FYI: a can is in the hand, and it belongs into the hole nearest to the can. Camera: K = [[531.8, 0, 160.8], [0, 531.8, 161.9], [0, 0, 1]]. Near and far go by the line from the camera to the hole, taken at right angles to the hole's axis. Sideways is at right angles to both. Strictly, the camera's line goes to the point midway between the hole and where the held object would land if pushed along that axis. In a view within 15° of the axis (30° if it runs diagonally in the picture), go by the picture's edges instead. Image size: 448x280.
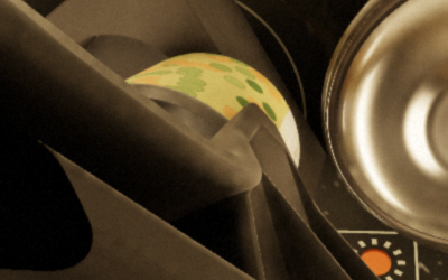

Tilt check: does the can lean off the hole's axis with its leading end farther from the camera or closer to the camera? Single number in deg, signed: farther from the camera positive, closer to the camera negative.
5
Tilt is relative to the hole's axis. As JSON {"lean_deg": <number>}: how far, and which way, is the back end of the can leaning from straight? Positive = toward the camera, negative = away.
{"lean_deg": 5}
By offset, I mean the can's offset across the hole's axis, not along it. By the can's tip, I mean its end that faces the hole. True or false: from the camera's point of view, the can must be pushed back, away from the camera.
True
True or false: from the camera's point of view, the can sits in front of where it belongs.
True
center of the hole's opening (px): (119, 127)
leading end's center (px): (203, 147)
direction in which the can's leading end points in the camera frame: [0.34, -0.33, 0.88]
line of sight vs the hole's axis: 35°
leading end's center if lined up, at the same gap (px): (115, 130)
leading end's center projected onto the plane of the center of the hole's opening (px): (206, 143)
